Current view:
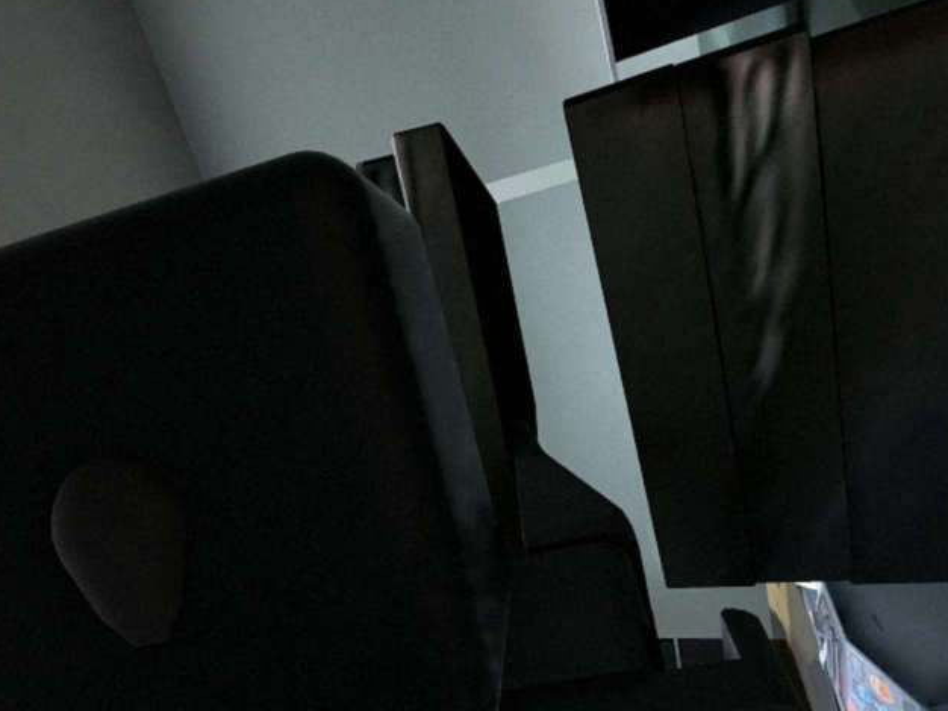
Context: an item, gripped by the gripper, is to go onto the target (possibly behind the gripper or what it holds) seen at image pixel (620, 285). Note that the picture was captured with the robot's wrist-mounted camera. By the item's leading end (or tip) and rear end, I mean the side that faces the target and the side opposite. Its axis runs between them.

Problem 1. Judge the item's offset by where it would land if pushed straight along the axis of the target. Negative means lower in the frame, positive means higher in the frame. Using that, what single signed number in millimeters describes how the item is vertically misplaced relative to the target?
-14.0 mm

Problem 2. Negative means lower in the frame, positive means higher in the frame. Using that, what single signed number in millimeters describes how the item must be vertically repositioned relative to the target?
+14.0 mm

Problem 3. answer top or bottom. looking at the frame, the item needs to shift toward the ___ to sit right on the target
top

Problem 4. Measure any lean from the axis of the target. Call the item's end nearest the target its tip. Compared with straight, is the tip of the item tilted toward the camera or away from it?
The tip is tilted 11° away from the camera.
